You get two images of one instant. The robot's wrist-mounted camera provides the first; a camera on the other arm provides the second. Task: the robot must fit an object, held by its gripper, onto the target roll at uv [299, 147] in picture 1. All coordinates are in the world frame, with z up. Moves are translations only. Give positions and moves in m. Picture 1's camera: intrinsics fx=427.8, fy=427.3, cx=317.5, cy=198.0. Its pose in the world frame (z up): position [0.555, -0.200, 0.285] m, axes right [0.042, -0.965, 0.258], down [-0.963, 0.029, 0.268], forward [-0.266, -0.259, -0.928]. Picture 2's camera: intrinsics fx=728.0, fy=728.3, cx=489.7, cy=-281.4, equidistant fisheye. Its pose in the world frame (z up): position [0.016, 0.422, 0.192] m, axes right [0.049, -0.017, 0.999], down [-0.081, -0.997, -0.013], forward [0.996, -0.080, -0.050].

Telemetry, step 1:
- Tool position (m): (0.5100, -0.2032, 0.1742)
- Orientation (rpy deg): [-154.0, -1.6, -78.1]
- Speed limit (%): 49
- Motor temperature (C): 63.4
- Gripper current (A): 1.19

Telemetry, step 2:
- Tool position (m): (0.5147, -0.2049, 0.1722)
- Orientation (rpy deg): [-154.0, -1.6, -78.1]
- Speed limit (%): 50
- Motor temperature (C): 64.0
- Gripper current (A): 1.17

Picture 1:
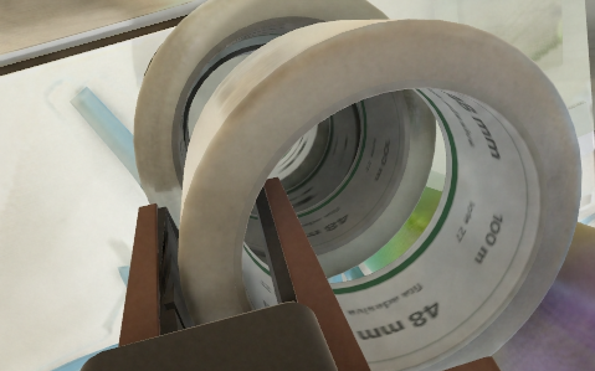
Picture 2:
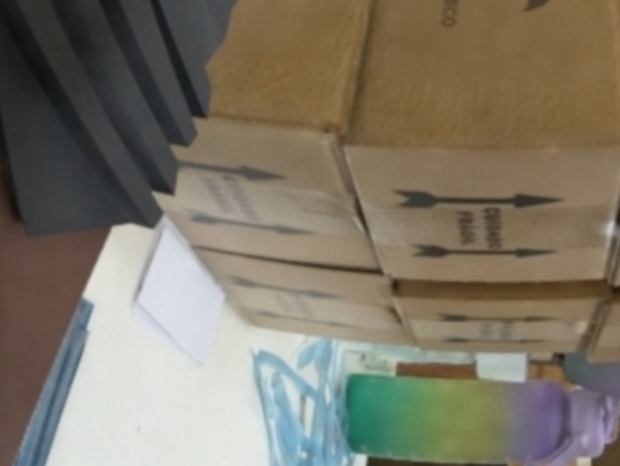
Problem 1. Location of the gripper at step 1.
(0.5100, -0.2032, 0.1742)
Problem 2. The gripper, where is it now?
(0.5147, -0.2049, 0.1722)
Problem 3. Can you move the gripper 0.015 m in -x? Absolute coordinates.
(0.4997, -0.2049, 0.1722)
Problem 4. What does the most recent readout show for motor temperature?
64.0 C
